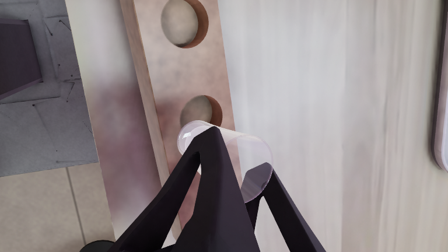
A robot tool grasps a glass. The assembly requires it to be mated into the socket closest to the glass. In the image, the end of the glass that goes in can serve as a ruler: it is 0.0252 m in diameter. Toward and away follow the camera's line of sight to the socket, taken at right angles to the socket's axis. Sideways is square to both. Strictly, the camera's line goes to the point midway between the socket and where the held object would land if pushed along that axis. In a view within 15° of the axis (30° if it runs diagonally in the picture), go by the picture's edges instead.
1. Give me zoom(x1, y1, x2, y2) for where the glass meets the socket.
zoom(140, 50, 290, 200)
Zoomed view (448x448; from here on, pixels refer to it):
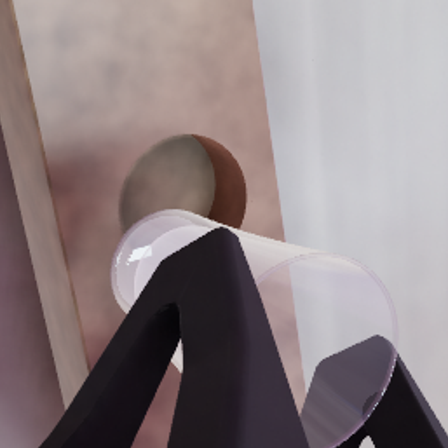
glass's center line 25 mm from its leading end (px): (221,304)
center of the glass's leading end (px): (164,266)
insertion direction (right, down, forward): [-0.47, -0.22, 0.85]
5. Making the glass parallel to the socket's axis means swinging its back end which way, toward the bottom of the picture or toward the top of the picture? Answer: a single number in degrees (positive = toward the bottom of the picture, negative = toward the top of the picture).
-1
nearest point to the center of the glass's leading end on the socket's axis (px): (194,208)
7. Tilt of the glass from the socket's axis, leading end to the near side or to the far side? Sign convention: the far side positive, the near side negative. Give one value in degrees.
-1
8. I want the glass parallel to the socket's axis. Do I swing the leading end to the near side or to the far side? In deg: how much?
1° to the far side
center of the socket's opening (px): (184,204)
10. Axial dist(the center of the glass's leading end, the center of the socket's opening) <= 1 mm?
no
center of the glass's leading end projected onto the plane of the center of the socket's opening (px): (155,260)
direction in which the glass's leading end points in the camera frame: [-0.48, -0.23, 0.85]
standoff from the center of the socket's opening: 4.7 mm
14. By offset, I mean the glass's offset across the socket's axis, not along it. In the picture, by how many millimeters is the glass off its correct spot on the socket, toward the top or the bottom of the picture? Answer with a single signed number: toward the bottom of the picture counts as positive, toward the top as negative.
+12.9 mm
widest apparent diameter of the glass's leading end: 121 px
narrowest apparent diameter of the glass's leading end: 105 px
